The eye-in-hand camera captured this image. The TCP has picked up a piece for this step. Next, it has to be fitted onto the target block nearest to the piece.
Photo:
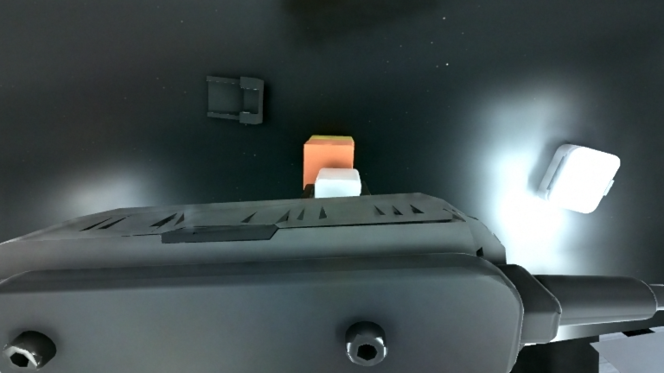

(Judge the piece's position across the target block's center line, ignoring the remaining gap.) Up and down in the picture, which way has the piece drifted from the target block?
Down
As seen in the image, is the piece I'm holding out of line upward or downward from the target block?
downward
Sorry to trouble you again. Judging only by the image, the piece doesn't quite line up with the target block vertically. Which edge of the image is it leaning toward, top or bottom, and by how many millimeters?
Bottom, 14.0 mm
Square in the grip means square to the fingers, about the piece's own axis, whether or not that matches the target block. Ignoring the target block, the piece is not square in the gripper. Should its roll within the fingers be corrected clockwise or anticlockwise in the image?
Anticlockwise
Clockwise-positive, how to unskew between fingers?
-5.3°
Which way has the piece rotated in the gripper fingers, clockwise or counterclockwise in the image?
Clockwise
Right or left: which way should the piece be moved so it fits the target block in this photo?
left
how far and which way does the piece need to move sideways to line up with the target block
7.1 mm left
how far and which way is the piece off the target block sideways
7.1 mm right
